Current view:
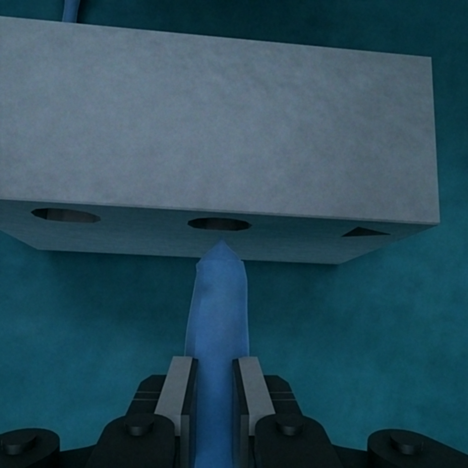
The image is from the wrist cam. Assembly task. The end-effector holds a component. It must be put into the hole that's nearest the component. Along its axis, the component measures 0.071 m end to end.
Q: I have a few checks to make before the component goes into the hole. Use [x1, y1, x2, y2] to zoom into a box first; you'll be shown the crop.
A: [100, 150, 380, 430]
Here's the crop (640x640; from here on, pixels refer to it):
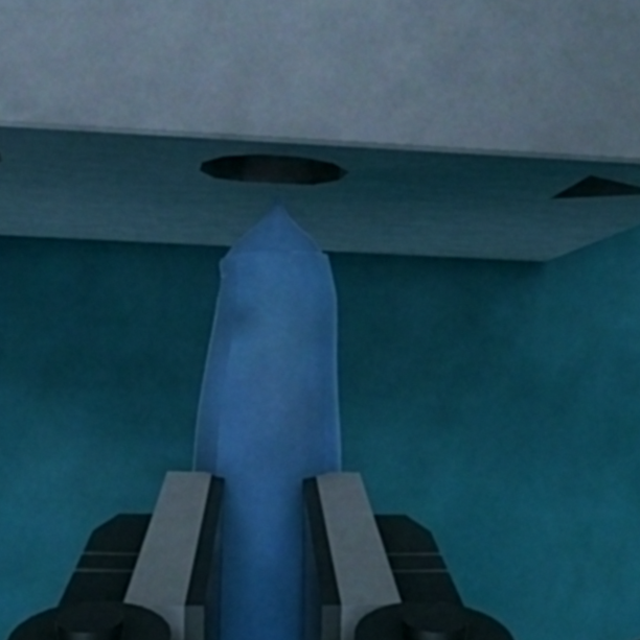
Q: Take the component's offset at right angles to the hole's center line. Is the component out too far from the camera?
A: No
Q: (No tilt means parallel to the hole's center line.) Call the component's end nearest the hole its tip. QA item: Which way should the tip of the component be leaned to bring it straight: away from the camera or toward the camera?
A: The tip should be leaned 3° toward the camera.
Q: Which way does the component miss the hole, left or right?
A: right
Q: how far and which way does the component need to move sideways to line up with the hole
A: 1 mm left
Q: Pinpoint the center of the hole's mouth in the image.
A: (273, 171)
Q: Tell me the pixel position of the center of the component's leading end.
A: (278, 193)
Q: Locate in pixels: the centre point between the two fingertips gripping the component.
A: (262, 580)
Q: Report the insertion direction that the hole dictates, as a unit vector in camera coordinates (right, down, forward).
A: [0.03, -0.98, 0.20]
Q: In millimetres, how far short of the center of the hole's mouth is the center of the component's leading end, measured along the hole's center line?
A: 3 mm
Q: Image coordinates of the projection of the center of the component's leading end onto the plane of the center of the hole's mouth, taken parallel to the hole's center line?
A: (279, 166)
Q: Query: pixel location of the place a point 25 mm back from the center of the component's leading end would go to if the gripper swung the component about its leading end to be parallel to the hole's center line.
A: (269, 396)
